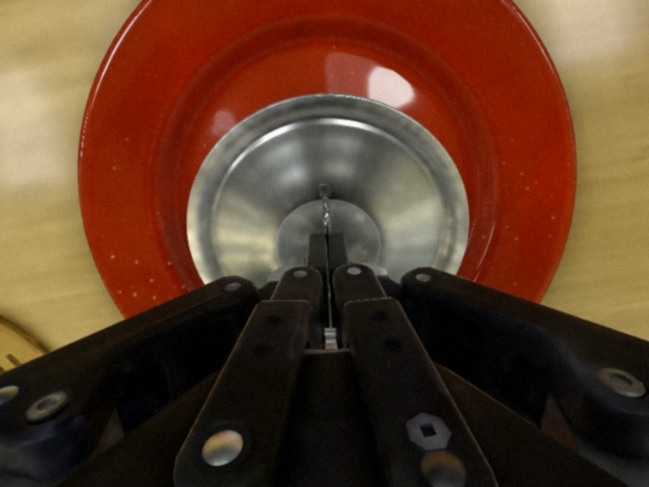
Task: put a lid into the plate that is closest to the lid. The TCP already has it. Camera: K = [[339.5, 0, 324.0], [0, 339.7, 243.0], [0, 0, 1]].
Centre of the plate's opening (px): [326, 205]
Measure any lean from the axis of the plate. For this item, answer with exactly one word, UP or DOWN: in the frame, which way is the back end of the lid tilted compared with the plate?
DOWN
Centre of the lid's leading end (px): [327, 239]
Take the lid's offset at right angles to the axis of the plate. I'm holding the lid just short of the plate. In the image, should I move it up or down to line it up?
up
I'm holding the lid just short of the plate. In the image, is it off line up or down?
down
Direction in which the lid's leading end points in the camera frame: [-0.01, -0.46, 0.89]
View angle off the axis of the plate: 5°
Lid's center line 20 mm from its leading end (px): [328, 262]
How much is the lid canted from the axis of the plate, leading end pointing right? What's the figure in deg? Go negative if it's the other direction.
-1
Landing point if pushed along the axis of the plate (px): [327, 230]
